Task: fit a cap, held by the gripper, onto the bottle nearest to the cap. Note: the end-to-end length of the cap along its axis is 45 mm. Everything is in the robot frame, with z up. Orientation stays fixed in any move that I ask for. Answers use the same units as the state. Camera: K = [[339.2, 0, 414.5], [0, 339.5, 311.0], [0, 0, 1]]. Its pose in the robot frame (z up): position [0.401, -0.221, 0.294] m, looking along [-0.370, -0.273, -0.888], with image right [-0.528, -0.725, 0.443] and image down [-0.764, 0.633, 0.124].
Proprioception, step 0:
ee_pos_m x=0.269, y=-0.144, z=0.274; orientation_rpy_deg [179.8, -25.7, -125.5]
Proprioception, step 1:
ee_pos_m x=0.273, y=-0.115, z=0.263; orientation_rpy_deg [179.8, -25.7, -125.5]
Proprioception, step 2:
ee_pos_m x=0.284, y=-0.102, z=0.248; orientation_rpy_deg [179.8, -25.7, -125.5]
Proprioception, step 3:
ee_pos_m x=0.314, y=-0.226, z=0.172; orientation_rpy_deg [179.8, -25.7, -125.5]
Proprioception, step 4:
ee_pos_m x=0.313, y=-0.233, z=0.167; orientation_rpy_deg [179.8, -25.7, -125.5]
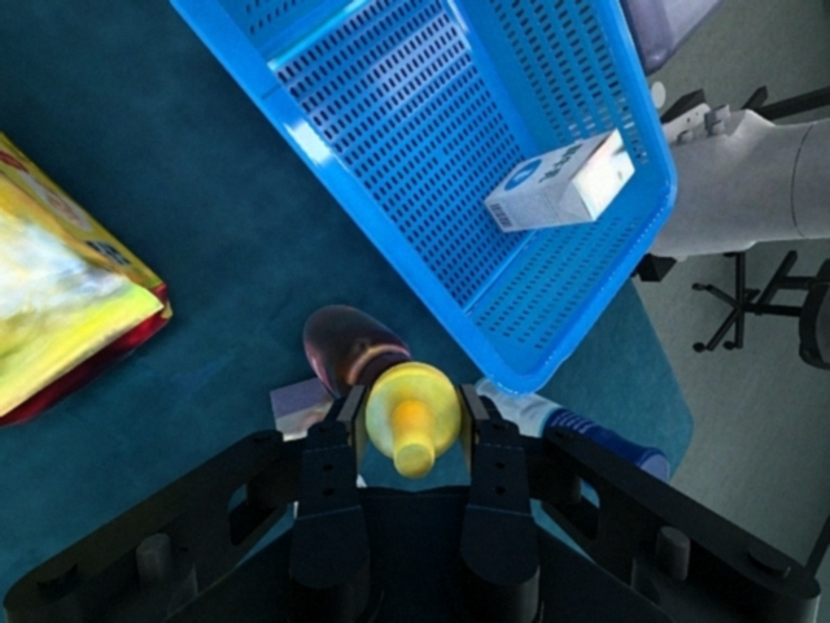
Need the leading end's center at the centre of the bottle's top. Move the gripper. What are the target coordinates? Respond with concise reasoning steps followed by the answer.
Now at x=0.313, y=-0.233, z=0.167
Move by x=0.000, y=0.000, z=-0.018
x: 0.313 + 0.000 = 0.313
y: -0.233 + 0.000 = -0.233
z: 0.167 - 0.018 = 0.149
Answer: x=0.313, y=-0.233, z=0.149
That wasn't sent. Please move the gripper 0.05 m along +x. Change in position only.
x=0.050, y=0.000, z=0.000
